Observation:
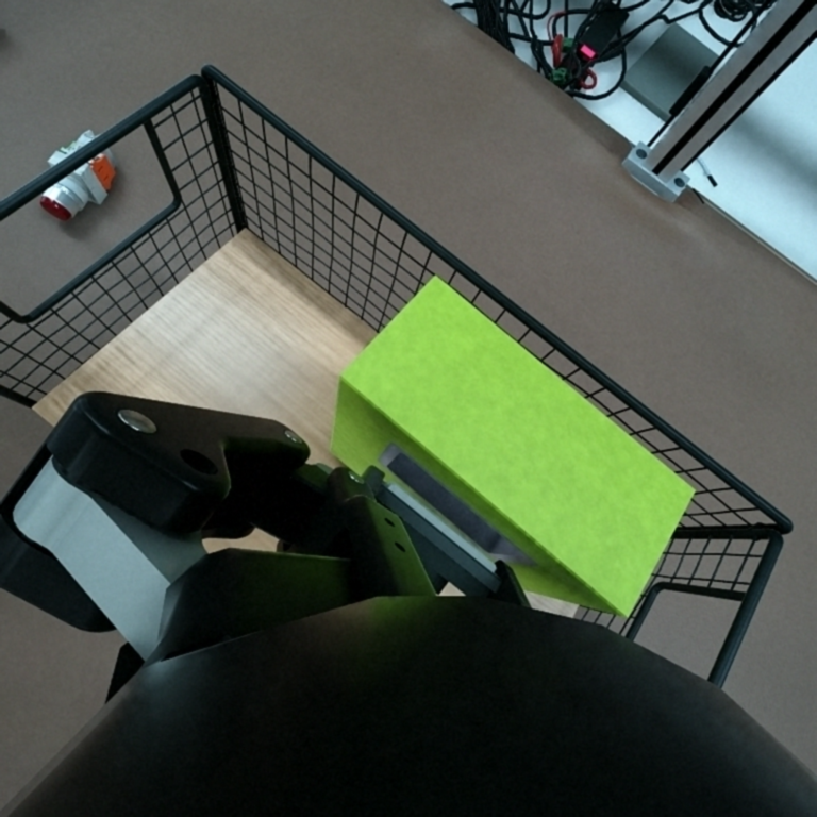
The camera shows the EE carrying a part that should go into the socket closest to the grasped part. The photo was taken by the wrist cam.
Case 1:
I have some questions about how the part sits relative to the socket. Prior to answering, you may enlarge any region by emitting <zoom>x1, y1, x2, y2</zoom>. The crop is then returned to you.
<zoom>320, 360, 570, 610</zoom>
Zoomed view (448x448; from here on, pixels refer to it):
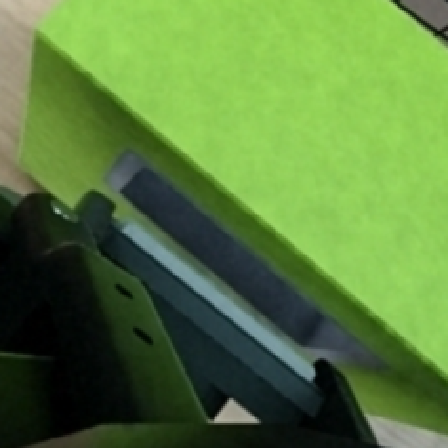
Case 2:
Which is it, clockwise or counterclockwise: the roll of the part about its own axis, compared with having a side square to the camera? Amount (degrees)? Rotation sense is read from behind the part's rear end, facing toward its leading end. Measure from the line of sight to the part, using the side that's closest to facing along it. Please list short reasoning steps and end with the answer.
Across its leading end, its midline runs from (127, 214) to (302, 355)
Square to the camera, that would run from (128, 214) to (306, 359)
So it's rolled about 12° clockwise
Answer: 12 degrees clockwise
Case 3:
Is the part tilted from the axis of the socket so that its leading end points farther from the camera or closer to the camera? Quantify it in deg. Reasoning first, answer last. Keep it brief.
If it were straight, the part would be seen about 79° from end-on
It's seen about 91° from end-on
Its rear end leans 91 - 79 = 12° farther from the camera, so its leading end points closer to the camera
Answer: 12 degrees closer
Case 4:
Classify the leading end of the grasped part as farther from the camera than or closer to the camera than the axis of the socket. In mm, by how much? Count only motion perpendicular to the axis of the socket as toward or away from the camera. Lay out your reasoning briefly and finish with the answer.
Leading end at (214, 285), socket at (230, 264)
Gap along the axis ≈ 6.1 mm
Pushed straight in, it lands at (233, 260)
Its miss has a component of 4.6 px closer to the camera
Scale that way ≈ 1.09 px/mm
Offset = 4.6 / 1.09 = 4.2 mm
Answer: 4.2 mm closer
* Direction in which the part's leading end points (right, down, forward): [0.62, -0.77, 0.12]
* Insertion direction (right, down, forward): [0.62, -0.72, 0.32]
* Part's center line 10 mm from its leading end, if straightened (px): (184, 326)
